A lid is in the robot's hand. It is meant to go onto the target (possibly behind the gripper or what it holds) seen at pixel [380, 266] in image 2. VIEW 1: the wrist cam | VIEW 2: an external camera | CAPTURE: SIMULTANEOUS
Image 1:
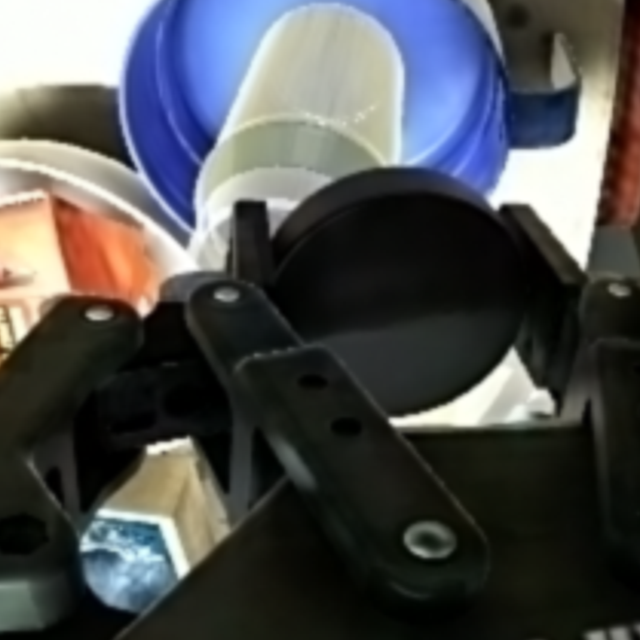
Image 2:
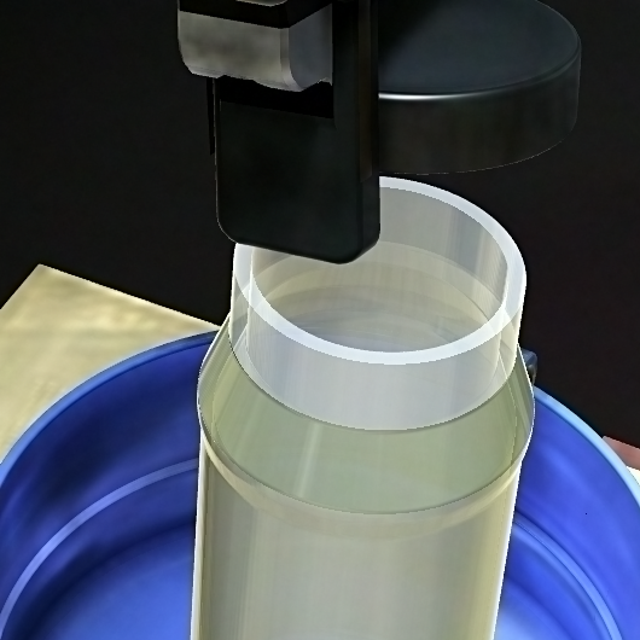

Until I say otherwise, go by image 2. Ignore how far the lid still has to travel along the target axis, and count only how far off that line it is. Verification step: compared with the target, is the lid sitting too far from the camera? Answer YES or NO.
YES

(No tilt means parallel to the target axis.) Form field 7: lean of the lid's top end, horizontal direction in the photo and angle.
Left, 3°

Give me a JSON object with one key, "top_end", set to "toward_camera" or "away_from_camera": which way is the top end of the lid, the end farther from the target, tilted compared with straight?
{"top_end": "away_from_camera"}

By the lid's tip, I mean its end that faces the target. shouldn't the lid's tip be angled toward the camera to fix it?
no

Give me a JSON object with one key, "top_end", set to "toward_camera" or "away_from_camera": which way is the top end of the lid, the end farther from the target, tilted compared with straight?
{"top_end": "away_from_camera"}
